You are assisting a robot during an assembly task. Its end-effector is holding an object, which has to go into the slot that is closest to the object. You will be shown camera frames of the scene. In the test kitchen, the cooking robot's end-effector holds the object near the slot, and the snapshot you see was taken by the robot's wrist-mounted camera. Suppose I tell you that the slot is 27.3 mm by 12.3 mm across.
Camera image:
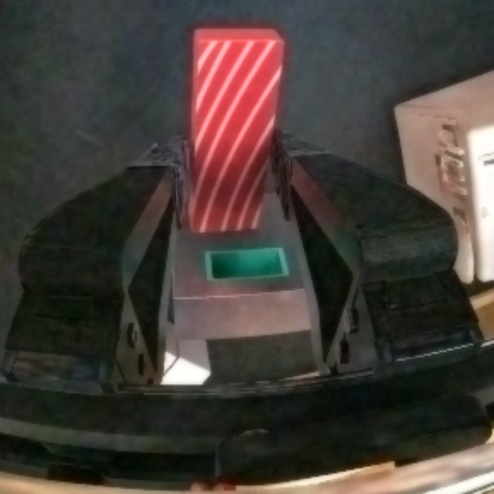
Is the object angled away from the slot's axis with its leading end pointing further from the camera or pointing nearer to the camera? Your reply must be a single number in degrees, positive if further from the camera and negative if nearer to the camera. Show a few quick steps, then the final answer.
Leading end at (222, 222)
50 mm back along its center line: (233, 109)
If it were straight, that would be at (232, 114)
The difference has a component of 5.6 px further from the camera
At about 1.79 px/mm, that's 5.6 / 1.79 = 3.1 mm
Its back end leans asin(3.1 / 50) = 4° that way, so its leading end points nearer to the camera
=> -4

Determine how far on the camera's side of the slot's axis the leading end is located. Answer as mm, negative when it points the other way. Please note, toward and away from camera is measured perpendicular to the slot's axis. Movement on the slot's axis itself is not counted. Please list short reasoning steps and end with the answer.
Leading end at (222, 222), slot at (246, 263)
Gap along the axis ≈ 13.7 mm
Pushed straight in, it lands at (220, 244)
Its miss has a component of 16.5 px further from the camera
Scale that way ≈ 1.97 px/mm
Offset = 16.5 / 1.97 = 8.4 mm
=> -8.4

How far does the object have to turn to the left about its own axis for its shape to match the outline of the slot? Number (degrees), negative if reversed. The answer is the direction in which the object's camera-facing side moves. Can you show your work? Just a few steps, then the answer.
Across its leading end, its midline runs from (189, 223) to (255, 219)
Matched to the slot, that would run from (189, 223) to (255, 220)
So it's rolled about 2° to the right
=> 2

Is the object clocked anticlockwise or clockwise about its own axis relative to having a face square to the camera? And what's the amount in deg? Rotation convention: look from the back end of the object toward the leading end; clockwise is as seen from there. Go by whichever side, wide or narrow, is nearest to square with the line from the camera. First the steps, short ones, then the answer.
Across its leading end, its midline runs from (189, 223) to (255, 219)
Square to the camera, that would run from (189, 218) to (255, 224)
So it's rolled about 12° anticlockwise
=> Anticlockwise, 12 degrees

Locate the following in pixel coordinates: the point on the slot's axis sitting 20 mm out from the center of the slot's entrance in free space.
(251, 231)
